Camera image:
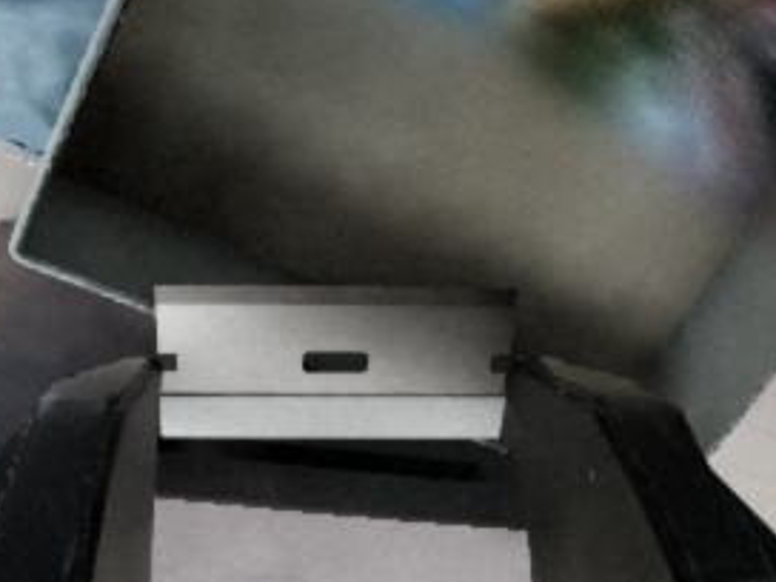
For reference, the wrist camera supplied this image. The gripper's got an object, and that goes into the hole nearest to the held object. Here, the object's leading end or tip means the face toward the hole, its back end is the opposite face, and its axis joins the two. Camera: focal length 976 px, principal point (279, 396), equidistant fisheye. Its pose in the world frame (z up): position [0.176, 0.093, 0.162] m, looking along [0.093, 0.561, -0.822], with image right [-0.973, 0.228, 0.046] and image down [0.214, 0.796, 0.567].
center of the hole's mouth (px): (324, 457)
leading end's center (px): (331, 437)
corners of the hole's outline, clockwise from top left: (154, 429), (479, 463), (486, 483), (153, 450)
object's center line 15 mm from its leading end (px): (337, 323)
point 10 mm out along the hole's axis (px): (341, 391)
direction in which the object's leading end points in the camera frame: [-0.01, 0.84, 0.55]
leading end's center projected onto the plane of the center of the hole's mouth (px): (319, 484)
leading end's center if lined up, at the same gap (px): (336, 411)
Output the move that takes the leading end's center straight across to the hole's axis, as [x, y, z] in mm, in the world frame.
[-0.9, 0.4, -5.3]
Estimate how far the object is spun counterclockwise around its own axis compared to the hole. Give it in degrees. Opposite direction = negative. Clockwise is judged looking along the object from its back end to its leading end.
-3
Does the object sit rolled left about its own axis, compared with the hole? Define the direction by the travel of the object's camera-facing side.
yes
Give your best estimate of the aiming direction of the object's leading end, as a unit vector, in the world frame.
[0.24, 0.97, 0.03]
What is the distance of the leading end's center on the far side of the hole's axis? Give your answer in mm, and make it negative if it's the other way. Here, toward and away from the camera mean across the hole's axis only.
-5.4
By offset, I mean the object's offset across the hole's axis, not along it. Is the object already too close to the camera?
Yes
